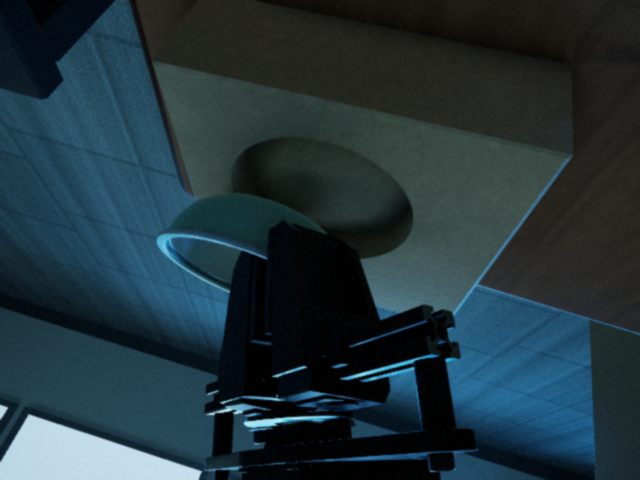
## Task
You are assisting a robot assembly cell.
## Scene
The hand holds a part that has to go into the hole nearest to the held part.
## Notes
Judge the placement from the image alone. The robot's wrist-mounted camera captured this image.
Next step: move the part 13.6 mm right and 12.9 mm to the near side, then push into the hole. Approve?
No. Tilt the part's rear end 10.3° to the near side, pivoting on its leading end. Then make that move, and slide it straight in.

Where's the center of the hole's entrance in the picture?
(319, 207)

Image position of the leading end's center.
(274, 223)

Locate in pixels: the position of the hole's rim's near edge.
(346, 147)

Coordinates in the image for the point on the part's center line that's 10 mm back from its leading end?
(264, 246)

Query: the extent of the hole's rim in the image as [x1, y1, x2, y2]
[231, 137, 413, 259]

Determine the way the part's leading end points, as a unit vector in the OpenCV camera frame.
[0.32, -0.88, 0.36]

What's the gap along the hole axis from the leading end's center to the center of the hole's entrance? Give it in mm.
5.4 mm

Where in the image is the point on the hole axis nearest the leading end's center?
(315, 219)

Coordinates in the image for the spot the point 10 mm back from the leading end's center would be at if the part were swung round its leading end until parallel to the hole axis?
(265, 244)

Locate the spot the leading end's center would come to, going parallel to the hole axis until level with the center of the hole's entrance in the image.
(278, 212)
